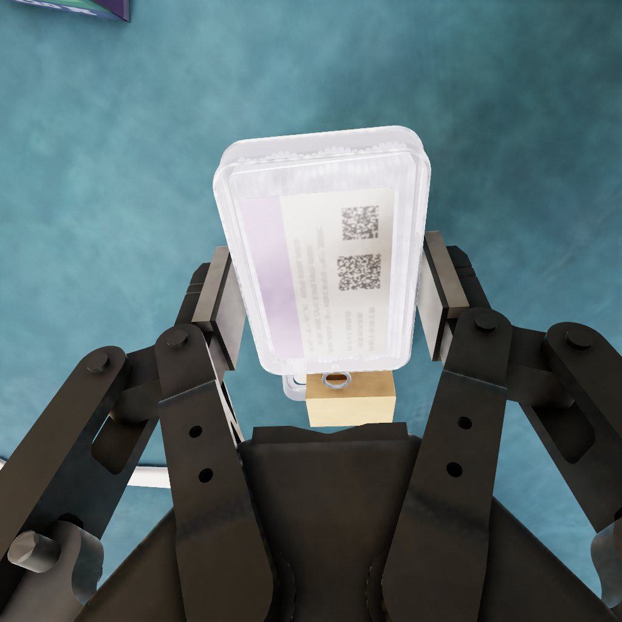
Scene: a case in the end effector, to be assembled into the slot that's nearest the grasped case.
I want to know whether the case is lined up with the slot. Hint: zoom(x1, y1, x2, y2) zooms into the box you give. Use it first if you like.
zoom(270, 310, 380, 420)
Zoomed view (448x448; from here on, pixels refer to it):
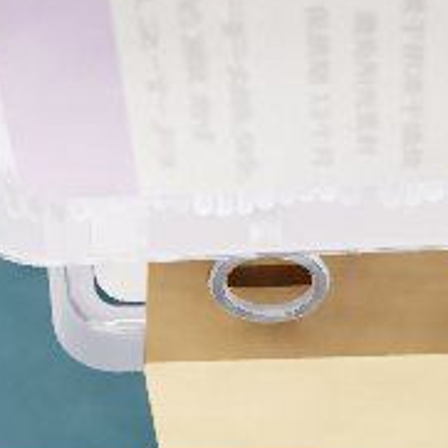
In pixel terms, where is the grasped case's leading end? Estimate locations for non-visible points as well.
(272,319)
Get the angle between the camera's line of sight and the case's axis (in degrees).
38 degrees
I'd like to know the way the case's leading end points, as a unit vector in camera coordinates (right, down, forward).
[0.10, 0.75, 0.65]
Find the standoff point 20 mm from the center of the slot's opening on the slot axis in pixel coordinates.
(260,168)
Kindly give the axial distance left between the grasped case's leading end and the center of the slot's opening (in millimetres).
1 mm
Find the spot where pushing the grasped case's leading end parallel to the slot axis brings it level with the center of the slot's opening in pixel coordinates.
(272,324)
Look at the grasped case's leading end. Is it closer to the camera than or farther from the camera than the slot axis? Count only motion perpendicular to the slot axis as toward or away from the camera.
Closer
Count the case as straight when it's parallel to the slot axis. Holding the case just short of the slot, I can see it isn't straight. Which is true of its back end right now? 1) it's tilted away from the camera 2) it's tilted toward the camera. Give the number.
1
